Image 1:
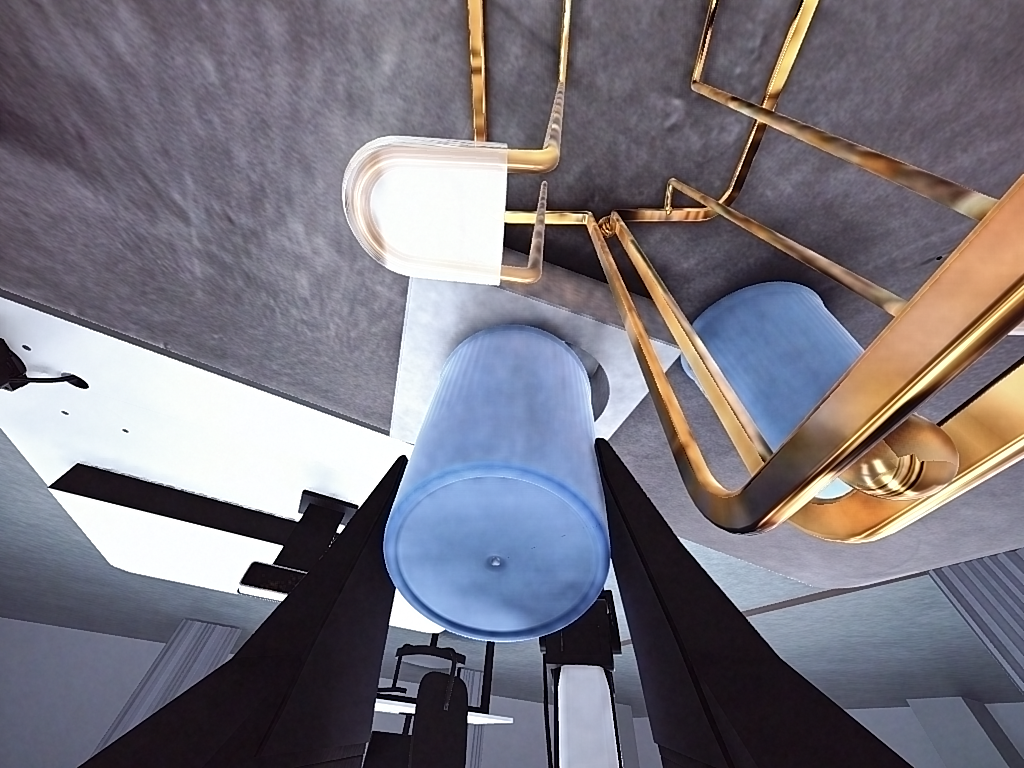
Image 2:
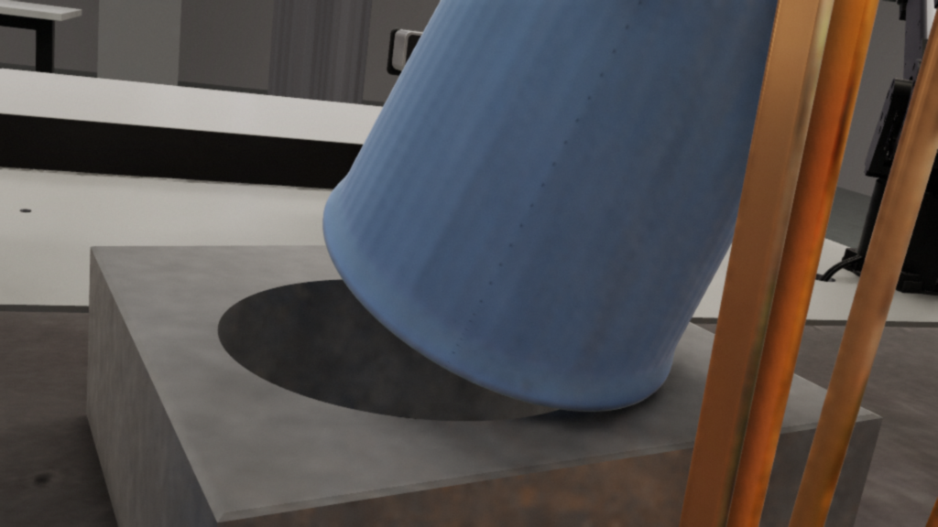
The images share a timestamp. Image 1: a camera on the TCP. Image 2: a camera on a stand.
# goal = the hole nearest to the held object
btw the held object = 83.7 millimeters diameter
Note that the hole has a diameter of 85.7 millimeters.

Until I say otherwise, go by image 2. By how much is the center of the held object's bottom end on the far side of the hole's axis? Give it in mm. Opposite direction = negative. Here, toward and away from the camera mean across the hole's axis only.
2.2

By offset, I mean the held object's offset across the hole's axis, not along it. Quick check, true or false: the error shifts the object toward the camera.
False

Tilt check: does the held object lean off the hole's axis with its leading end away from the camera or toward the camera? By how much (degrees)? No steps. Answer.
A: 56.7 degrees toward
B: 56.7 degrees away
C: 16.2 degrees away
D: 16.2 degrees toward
C

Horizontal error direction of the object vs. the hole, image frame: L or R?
R

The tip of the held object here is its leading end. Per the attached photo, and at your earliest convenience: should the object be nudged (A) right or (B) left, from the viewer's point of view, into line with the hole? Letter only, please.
B
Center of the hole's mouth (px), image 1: [536, 396]
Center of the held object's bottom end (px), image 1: [513, 401]
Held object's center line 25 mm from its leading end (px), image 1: [511, 420]
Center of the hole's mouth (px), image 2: [415, 336]
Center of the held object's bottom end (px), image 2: [502, 275]
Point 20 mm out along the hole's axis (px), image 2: [426, 250]
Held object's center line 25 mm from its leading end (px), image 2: [551, 182]
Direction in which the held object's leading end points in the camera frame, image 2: [-0.39, 0.78, 0.49]
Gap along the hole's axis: 16.3 mm
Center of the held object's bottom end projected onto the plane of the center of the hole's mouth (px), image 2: [492, 343]
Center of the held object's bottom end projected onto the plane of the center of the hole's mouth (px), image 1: [515, 381]
